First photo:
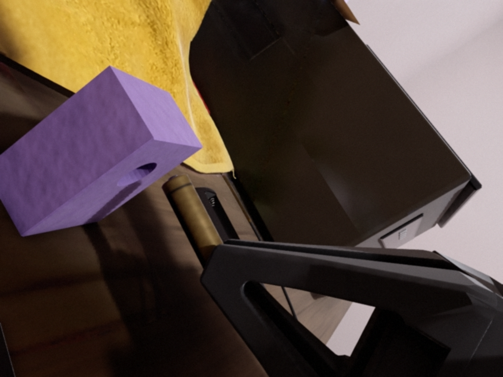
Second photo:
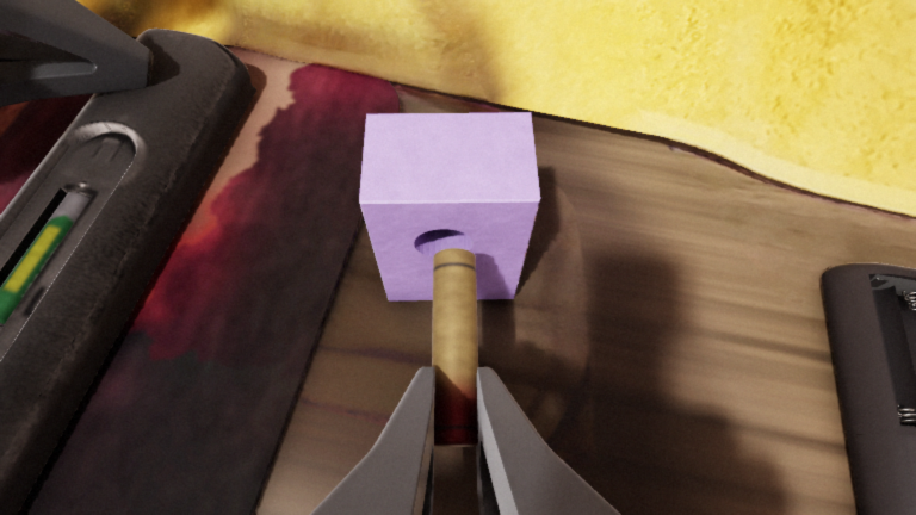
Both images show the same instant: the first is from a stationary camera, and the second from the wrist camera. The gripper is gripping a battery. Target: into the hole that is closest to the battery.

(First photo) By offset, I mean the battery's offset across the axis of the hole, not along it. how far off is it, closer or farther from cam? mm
closer, 1.4 mm
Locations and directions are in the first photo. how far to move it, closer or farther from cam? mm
farther, 1.4 mm
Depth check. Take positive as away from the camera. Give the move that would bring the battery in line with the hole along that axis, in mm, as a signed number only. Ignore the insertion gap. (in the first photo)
+1.4
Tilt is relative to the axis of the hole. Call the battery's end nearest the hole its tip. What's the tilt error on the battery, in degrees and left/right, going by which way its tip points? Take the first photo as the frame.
3.8° right
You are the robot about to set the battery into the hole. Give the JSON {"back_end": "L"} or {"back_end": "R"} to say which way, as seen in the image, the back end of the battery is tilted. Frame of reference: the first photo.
{"back_end": "L"}
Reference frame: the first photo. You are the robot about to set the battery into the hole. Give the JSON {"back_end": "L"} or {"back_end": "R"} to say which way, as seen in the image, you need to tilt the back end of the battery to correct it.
{"back_end": "R"}
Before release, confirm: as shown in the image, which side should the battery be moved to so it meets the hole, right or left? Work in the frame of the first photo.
Left
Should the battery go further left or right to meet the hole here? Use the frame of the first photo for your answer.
left
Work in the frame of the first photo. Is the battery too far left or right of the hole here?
right
